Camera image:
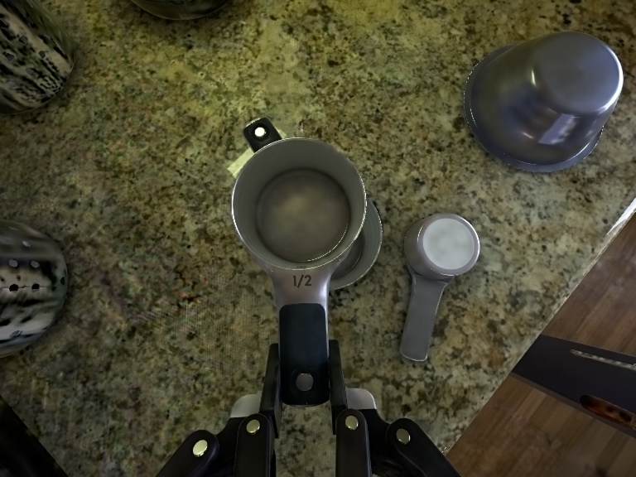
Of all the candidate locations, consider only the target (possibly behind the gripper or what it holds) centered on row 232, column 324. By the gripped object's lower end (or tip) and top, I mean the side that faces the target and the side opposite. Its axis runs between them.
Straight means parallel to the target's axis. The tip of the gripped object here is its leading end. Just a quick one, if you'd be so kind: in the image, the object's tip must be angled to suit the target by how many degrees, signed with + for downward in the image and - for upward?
+3°
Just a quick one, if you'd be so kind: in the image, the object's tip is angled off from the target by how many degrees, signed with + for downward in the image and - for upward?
-3°
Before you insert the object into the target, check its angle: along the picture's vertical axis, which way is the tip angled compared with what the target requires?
Up
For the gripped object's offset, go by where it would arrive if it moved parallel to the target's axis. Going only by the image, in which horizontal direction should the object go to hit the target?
Rightward
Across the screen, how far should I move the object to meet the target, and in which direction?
15.8 mm to the right
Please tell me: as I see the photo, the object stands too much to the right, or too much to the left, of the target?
Too much to the left
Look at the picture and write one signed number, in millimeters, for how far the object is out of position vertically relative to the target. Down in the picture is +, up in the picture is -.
-7.4 mm
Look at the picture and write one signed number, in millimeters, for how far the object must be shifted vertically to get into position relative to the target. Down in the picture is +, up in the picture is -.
+7.4 mm
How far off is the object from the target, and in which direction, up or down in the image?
7.4 mm up
